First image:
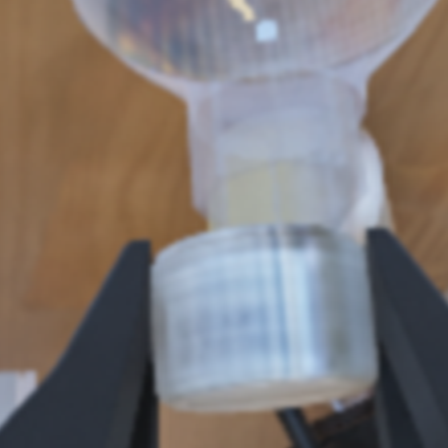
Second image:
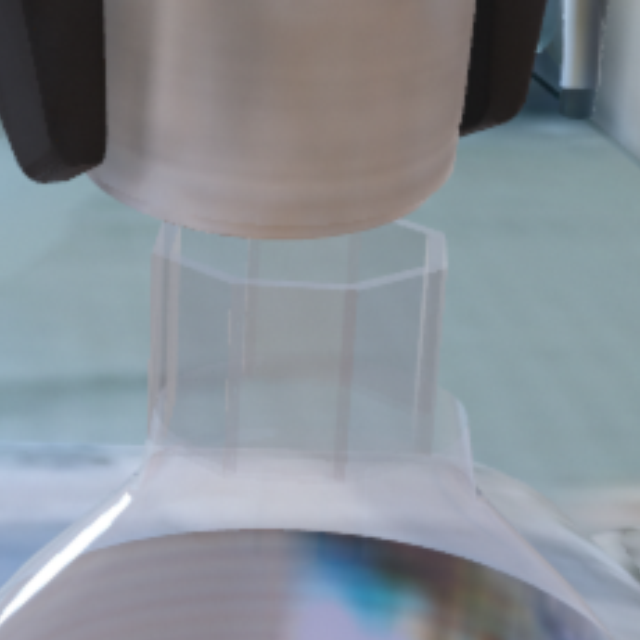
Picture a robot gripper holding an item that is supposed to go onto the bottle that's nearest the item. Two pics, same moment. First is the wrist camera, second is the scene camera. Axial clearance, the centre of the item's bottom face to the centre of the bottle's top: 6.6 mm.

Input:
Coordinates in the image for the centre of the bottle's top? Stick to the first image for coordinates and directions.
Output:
(281, 200)

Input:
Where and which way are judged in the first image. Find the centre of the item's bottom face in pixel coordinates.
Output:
(256, 249)

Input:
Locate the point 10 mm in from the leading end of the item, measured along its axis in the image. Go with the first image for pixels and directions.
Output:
(262, 323)

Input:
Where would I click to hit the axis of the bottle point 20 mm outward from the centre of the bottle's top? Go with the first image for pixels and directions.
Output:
(298, 340)

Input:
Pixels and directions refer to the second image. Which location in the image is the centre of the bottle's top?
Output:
(300, 242)

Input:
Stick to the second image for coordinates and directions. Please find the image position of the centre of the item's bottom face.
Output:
(256, 165)

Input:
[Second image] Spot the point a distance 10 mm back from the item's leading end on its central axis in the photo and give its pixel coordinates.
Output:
(268, 39)

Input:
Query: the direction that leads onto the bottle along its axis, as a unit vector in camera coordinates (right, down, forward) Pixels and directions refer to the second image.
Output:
[-0.02, 0.91, 0.41]

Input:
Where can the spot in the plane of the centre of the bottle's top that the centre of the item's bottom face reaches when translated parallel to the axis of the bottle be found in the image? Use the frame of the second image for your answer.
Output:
(252, 248)

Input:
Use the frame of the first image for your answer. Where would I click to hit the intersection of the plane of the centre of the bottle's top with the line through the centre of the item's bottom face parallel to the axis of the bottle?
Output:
(251, 205)

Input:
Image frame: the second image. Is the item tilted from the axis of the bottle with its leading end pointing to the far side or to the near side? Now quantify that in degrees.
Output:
far side, 9°

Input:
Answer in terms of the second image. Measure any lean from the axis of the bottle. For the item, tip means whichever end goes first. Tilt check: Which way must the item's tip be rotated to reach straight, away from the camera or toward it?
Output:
The tip must be rotated 9° toward the camera.

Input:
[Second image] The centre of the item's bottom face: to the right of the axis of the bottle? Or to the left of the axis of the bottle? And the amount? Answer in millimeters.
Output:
left, 3.7 mm

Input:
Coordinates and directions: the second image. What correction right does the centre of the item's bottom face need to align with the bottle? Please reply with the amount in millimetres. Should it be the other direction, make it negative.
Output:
3.7

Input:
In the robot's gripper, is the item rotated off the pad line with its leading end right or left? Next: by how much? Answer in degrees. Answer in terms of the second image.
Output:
left, 2°

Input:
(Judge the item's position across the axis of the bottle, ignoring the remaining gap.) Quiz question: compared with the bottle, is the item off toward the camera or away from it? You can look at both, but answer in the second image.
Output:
Toward it

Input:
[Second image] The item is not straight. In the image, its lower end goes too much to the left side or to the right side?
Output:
left

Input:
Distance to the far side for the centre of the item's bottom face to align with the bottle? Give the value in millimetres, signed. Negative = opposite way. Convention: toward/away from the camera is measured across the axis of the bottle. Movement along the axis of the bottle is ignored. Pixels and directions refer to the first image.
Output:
-0.5
